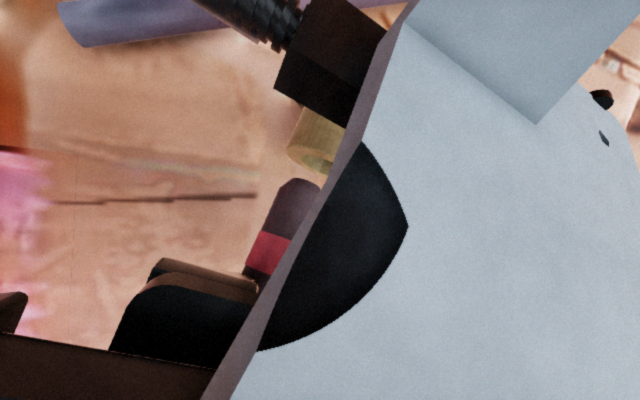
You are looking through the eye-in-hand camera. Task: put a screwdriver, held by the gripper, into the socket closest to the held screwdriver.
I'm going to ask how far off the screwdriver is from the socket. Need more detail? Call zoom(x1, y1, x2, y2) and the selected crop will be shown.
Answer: zoom(230, 90, 450, 310)
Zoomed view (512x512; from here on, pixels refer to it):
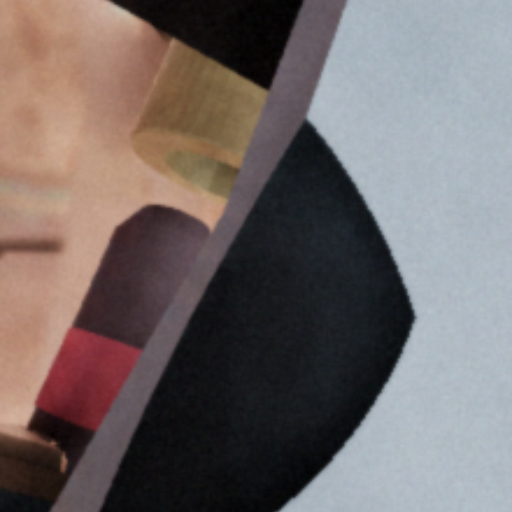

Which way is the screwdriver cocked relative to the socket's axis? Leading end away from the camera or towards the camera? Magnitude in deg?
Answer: 5 deg away

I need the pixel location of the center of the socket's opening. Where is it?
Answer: (219, 180)

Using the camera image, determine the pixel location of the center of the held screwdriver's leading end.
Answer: (176, 219)

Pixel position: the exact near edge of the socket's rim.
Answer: (227, 163)

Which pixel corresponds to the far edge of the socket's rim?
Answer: (212, 193)

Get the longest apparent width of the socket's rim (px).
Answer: 123

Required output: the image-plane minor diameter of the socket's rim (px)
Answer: 33

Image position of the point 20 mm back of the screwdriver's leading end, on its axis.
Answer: (145, 303)

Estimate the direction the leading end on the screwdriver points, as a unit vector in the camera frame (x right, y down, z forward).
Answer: [0.32, -0.92, 0.23]

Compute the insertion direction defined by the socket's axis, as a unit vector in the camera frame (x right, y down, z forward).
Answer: [0.37, -0.92, 0.14]

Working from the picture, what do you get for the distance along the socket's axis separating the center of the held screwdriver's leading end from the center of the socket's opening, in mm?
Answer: 12.7

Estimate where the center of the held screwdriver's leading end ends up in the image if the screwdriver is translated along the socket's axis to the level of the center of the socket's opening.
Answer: (198, 168)

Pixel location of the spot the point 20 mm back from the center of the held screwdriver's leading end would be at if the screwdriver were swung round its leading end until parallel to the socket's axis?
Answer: (142, 302)
